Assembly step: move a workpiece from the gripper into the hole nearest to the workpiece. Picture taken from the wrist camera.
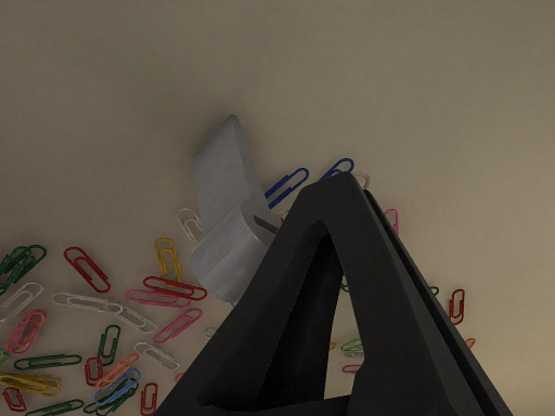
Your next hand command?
Swing the workpiece's tail end 12° toward the top of the picture, pivoting on its leading end. Roll it 8° anticlockwise, as seen from its tail end. Move the workpiece 2 mm toward the top of the picture and 2 mm nearer to the camera. Then slide it straight in.
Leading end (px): x=279, y=226
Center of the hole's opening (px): x=267, y=226
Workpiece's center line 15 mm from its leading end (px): x=326, y=198
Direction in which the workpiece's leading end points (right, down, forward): [-0.80, 0.48, 0.36]
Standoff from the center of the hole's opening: 2 mm
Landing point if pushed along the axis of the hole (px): x=275, y=230
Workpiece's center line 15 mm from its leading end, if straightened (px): x=318, y=189
